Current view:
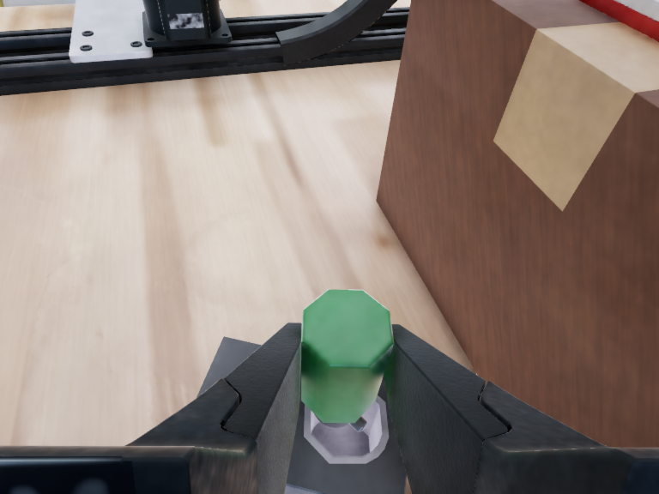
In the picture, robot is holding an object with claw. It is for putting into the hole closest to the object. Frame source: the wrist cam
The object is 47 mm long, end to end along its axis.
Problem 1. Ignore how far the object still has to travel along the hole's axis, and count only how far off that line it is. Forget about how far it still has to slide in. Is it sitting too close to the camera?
No
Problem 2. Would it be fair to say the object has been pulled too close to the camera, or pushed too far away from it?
pushed
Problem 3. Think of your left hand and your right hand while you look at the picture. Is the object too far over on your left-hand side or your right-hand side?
It's too far over on the left-hand side.
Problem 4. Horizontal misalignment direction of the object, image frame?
left
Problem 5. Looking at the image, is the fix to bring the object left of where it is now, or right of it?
The fix is to bring it right.
